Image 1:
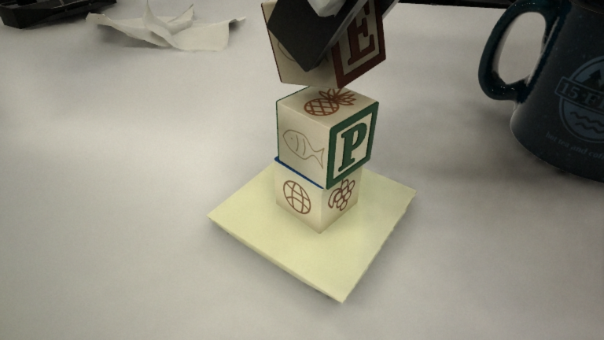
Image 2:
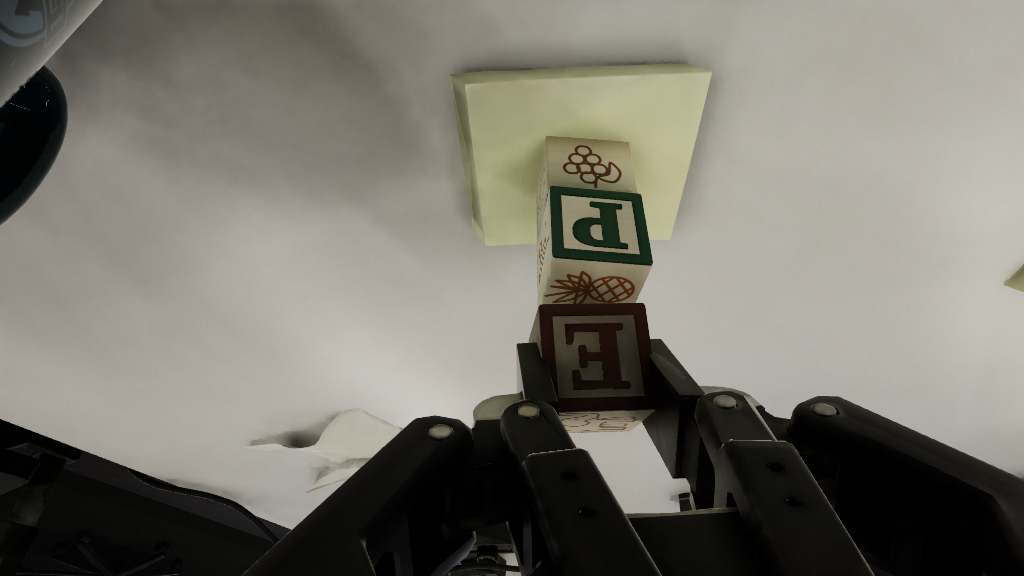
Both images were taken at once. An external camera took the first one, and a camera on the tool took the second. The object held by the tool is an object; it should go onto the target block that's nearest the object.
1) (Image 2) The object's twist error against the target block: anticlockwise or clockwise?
The twist error is anticlockwise.
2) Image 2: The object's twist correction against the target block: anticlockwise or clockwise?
The twist correction is clockwise.
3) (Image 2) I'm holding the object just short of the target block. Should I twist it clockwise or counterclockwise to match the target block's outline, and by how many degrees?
Clockwise, 2.4 degrees.
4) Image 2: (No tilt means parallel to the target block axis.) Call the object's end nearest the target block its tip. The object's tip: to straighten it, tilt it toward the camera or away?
Away, by 14.3°.
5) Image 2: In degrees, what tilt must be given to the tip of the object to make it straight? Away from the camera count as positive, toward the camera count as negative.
+14.3°
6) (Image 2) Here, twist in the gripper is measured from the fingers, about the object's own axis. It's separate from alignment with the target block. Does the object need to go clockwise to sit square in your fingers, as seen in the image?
No
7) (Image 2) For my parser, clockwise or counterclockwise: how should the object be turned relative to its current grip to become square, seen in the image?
counterclockwise
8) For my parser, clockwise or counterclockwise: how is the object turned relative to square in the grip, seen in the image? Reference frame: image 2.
clockwise
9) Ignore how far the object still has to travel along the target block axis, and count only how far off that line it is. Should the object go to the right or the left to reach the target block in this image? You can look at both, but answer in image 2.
The right
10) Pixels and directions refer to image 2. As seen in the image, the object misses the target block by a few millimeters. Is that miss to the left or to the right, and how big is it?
To the left, 3.7 mm
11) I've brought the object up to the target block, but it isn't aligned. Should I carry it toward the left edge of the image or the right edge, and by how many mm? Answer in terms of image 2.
The right edge, 3.7 mm
